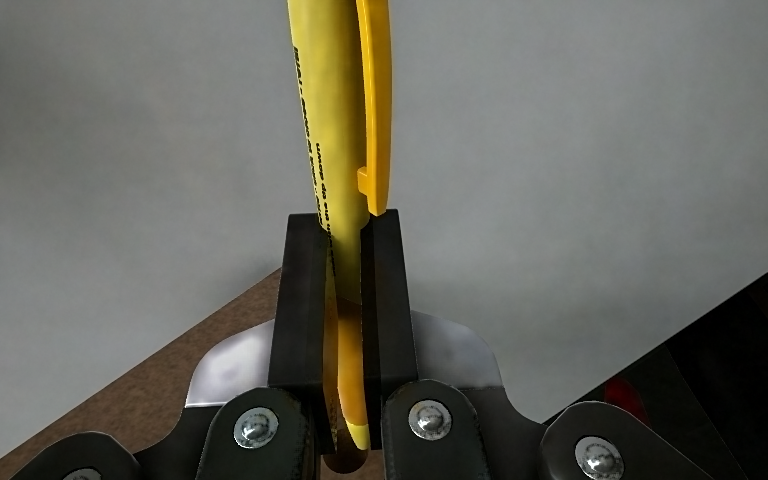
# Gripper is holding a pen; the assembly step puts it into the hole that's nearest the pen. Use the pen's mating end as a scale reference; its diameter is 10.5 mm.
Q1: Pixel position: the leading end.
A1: (363, 443)
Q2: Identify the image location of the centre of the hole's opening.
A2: (345, 450)
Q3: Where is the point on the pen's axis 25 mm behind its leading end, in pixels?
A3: (358, 387)
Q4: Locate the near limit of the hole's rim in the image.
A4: (348, 473)
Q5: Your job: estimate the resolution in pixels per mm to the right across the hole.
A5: 3.6
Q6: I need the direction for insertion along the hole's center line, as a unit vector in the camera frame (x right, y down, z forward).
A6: [0.03, 0.75, 0.66]
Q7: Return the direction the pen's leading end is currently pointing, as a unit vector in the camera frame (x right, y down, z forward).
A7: [0.02, 0.80, 0.60]
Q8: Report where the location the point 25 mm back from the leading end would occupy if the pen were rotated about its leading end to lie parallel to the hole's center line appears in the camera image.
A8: (357, 394)
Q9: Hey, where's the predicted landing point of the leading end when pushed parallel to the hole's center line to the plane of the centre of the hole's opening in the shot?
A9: (364, 447)
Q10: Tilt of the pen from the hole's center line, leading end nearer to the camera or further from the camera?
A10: Nearer
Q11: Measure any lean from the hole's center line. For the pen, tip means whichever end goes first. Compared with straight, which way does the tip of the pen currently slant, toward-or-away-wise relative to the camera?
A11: Toward the camera
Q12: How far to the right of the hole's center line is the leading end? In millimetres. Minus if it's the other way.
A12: 5.2
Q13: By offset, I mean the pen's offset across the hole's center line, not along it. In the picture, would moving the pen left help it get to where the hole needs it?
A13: Yes
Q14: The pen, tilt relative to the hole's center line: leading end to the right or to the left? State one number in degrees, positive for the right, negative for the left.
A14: -1
